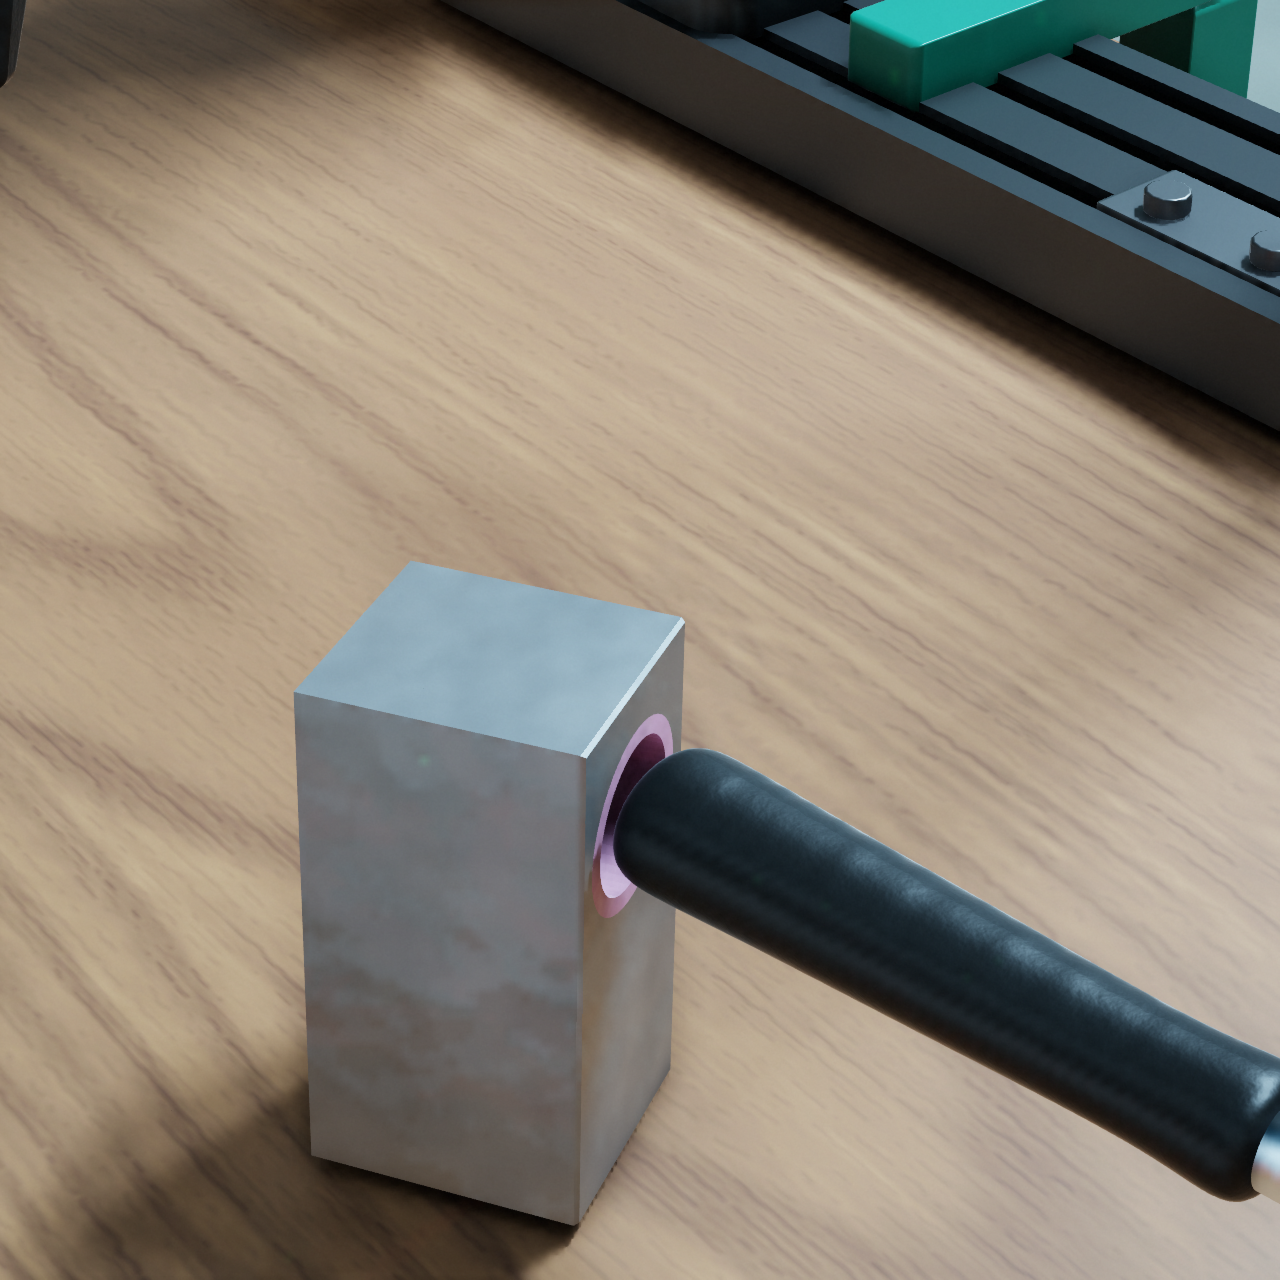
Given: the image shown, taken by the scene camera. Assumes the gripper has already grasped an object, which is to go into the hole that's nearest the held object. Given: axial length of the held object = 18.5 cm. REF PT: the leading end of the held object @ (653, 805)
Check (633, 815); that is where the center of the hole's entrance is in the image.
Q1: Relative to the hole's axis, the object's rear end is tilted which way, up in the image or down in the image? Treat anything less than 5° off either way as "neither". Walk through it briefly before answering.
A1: Leading end at (653, 805)
50 mm back along its center line: (1004, 995)
If it were straight, that would be at (1080, 902)
The difference has a component of 106.5 px down in the image
At about 9.3 px/mm, that's 106.5 / 9.3 = 11.5 mm
Its rear end leans asin(11.5 / 50) = 13° that way, so its leading end points up in the image
Answer: down
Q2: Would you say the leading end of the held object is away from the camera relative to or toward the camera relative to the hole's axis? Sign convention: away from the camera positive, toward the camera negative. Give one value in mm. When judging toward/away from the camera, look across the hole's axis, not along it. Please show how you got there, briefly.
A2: Leading end at (653, 805), hole at (633, 815)
Gap along the axis ≈ 3.4 mm
Pushed straight in, it lands at (626, 798)
Its miss has a component of 10.7 px toward the camera
Scale that way ≈ 2.47 px/mm
Offset = 10.7 / 2.47 = 4.3 mm
Answer: -4.3
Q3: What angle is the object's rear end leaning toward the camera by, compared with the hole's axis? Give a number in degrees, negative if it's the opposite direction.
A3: 18
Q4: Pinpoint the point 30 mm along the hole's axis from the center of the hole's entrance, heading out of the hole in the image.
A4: (881, 872)
